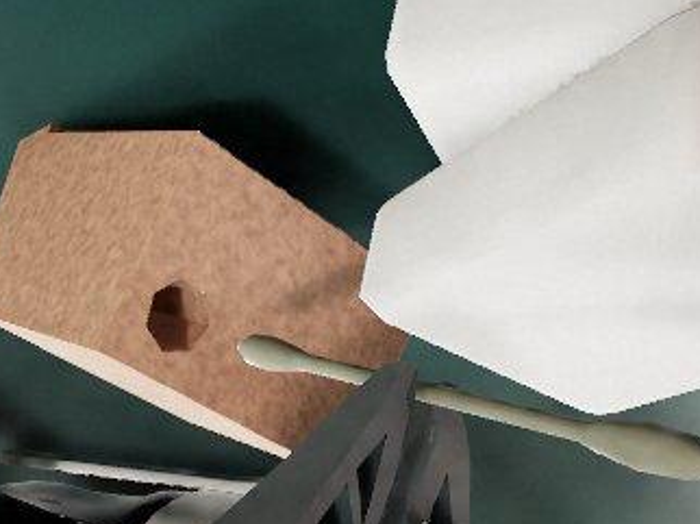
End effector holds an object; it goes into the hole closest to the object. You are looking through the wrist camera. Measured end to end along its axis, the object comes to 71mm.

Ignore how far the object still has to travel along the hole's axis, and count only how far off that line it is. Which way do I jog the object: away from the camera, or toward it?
toward
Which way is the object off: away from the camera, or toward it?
away
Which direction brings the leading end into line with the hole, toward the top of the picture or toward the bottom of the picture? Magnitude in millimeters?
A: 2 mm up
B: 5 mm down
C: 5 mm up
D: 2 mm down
A
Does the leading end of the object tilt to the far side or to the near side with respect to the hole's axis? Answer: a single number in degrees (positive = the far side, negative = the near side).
0
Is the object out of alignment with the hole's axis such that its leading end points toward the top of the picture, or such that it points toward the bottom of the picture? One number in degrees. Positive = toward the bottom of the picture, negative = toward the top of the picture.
0
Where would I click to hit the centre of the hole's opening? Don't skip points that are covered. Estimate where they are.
[178, 316]
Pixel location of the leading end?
[243, 346]
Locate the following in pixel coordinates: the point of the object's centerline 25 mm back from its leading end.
[364, 377]
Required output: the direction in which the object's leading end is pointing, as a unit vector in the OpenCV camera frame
[-0.55, -0.18, 0.82]
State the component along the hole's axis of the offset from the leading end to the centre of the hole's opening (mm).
8
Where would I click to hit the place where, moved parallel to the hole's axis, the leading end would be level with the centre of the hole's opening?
[209, 337]
